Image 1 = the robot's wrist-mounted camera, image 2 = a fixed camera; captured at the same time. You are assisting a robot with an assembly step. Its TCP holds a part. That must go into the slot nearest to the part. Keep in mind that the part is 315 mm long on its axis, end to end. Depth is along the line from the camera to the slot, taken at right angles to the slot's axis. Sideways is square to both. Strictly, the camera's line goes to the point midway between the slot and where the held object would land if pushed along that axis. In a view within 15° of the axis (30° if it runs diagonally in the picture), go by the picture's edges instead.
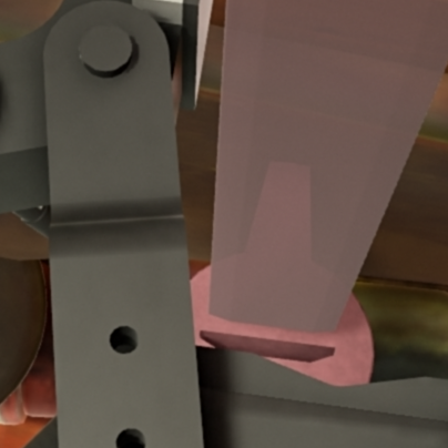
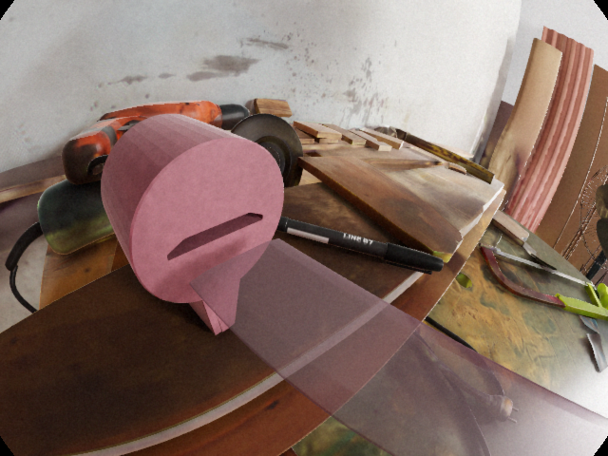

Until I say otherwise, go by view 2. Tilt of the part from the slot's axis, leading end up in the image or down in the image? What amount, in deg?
2° down
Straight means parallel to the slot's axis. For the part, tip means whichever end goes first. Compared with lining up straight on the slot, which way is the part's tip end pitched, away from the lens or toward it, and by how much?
Away from the lens, 5°
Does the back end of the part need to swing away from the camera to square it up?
Yes
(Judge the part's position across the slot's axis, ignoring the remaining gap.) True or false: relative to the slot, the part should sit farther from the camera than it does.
False
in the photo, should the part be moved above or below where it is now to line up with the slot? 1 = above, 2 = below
1
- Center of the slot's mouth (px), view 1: (266, 347)
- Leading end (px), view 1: (271, 323)
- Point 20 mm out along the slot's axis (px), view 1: (270, 322)
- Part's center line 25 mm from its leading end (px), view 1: (277, 297)
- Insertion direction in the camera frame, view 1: [-0.01, 0.33, 0.94]
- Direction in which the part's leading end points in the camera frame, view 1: [-0.01, 0.24, 0.97]
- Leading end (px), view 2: (238, 257)
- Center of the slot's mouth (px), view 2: (219, 231)
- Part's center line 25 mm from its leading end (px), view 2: (299, 303)
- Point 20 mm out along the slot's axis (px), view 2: (259, 265)
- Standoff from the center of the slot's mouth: 10.8 mm
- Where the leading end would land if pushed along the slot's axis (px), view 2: (218, 240)
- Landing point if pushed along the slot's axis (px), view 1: (269, 336)
